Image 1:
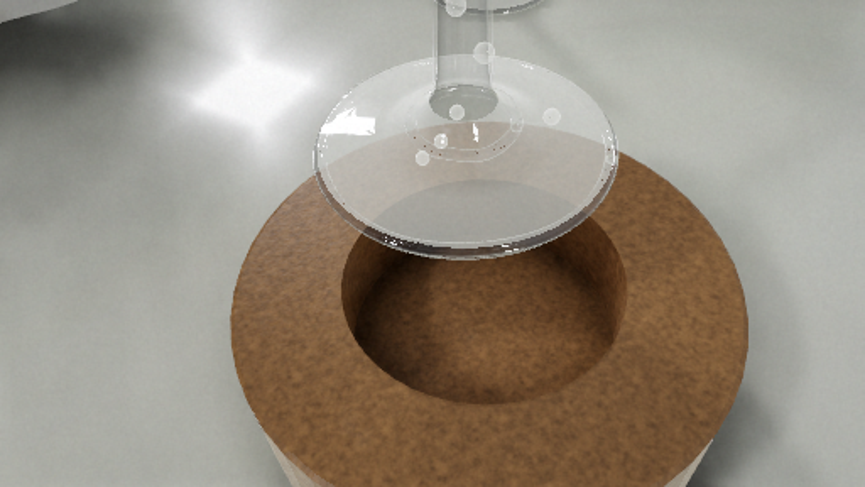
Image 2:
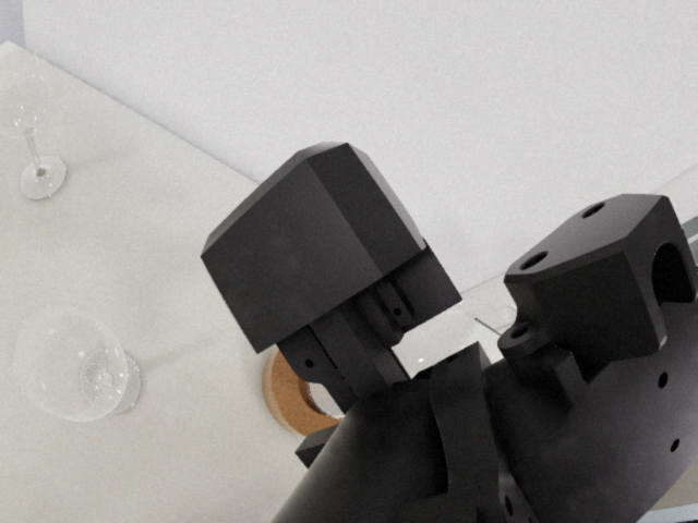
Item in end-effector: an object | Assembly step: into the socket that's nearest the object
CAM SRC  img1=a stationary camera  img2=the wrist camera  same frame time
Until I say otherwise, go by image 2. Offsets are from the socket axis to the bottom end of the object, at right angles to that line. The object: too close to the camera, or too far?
Too close
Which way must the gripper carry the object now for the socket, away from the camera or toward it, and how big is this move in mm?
Away from the camera, 7.3 mm.
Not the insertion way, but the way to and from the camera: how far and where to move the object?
7.3 mm farther from the camera
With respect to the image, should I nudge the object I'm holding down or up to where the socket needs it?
up
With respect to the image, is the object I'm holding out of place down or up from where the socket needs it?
down
